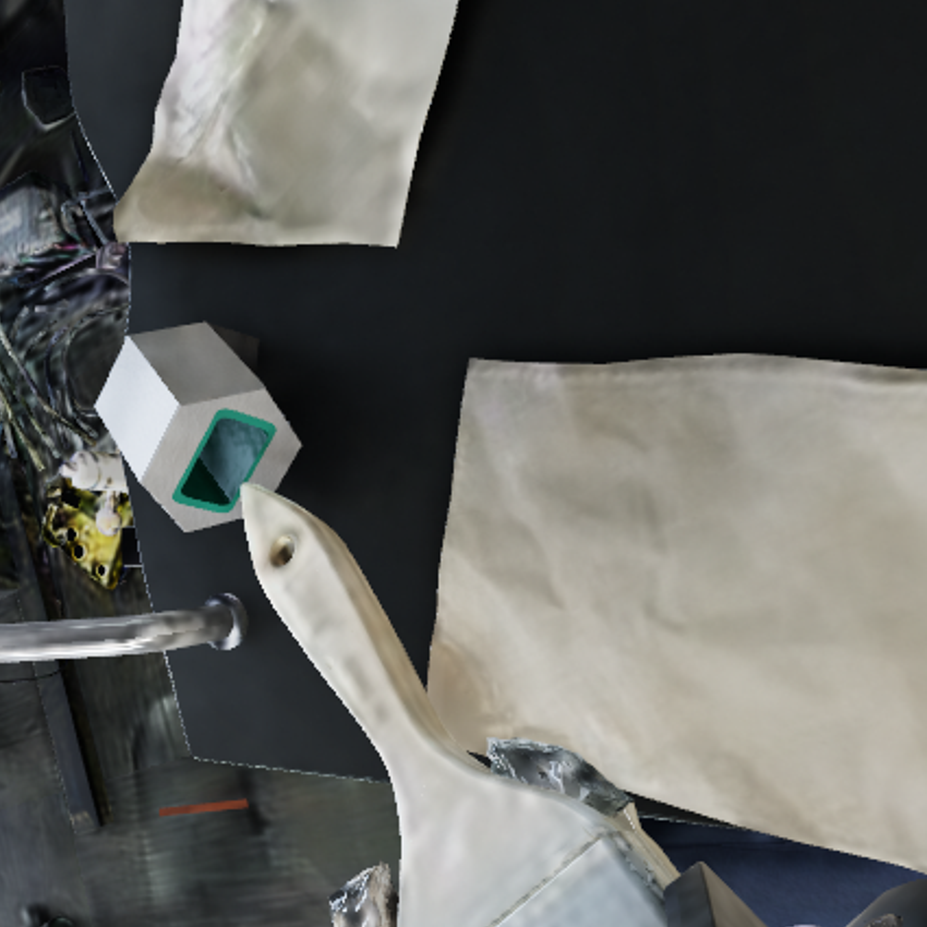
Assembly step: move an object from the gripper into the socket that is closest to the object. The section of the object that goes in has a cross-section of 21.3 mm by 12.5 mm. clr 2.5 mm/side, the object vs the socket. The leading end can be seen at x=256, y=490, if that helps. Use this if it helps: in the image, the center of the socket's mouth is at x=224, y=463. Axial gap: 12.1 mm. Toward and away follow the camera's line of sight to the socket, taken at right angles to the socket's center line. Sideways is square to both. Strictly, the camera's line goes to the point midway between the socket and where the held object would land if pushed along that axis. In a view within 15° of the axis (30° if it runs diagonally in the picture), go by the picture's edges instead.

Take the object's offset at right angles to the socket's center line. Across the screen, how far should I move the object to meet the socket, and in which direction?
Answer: 3 mm to the left
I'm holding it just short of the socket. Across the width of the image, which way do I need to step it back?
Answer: To the left.
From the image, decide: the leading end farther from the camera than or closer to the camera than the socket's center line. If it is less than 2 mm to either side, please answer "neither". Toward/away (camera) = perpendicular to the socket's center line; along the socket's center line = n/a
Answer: farther
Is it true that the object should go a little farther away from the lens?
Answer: No
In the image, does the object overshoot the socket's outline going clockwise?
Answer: Yes.
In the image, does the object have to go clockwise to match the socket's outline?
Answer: No.
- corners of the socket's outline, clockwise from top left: x=220, y=415, x=270, y=431, x=228, y=507, x=178, y=495
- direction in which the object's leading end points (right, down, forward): [-0.38, -0.61, 0.69]
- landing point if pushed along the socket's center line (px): x=239, y=467
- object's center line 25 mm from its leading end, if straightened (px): x=297, y=543
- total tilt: 3°
